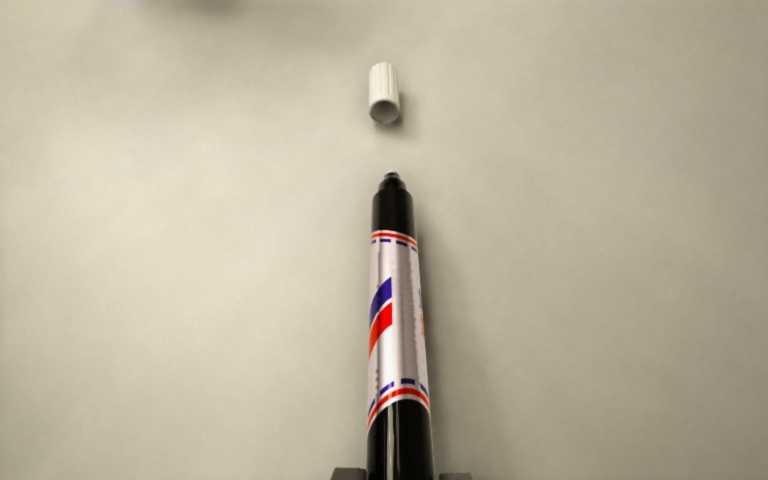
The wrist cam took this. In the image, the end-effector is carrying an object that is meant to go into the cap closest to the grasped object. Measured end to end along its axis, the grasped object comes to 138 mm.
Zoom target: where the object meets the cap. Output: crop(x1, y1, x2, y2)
crop(260, 60, 460, 260)
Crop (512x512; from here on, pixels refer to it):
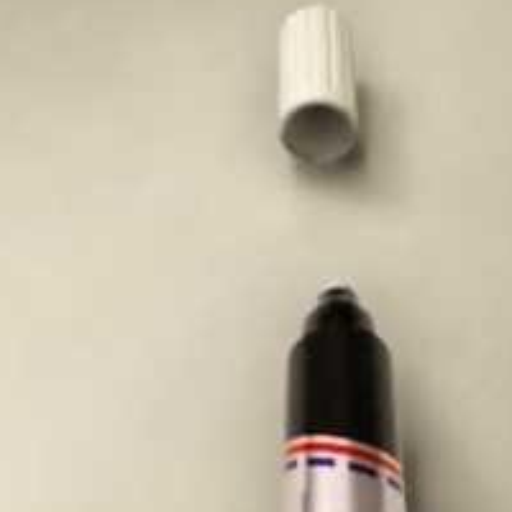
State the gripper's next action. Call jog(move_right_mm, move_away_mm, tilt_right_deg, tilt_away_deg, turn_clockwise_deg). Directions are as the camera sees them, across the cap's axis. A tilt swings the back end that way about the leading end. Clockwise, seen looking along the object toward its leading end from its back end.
jog(-2.4, 1.9, 0, 11, 0)
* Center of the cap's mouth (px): (318, 132)
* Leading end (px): (337, 283)
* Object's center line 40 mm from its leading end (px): (342, 454)
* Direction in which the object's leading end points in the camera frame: [-0.01, -0.65, 0.76]
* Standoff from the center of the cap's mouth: 38.2 mm
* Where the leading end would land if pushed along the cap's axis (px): (331, 123)
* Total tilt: 11.2°
